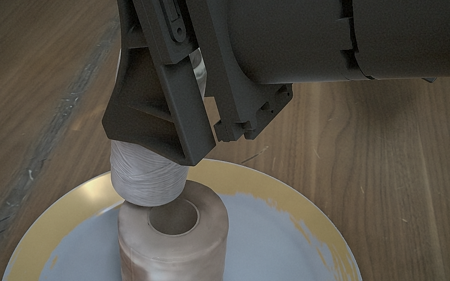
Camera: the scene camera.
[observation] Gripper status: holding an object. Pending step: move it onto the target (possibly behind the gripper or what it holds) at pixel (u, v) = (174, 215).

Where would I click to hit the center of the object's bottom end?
(147, 181)
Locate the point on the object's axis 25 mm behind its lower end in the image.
(151, 154)
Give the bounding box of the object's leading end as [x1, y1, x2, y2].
[112, 157, 182, 208]
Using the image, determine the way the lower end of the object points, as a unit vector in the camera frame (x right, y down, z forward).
[-0.18, 0.74, 0.64]
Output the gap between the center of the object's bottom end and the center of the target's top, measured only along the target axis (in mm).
6.5 mm
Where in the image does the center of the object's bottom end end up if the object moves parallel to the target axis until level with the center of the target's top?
(148, 188)
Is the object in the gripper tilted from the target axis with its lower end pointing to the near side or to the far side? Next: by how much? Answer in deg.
Far side, 1°
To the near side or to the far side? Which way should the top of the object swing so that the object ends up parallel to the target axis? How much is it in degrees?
Far side, 1°
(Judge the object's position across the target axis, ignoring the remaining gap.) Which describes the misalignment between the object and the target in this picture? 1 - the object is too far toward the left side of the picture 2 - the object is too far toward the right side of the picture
1
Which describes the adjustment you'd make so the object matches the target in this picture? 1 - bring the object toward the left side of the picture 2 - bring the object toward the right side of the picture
2
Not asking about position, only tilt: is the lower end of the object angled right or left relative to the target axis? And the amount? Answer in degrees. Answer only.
Left, 7°
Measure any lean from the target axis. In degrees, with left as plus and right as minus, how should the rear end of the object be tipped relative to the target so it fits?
+7°
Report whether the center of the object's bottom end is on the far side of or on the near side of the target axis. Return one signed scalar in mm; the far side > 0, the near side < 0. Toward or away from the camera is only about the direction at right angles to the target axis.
24.9
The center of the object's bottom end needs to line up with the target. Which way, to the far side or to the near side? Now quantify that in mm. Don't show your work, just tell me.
Near side, 24.9 mm
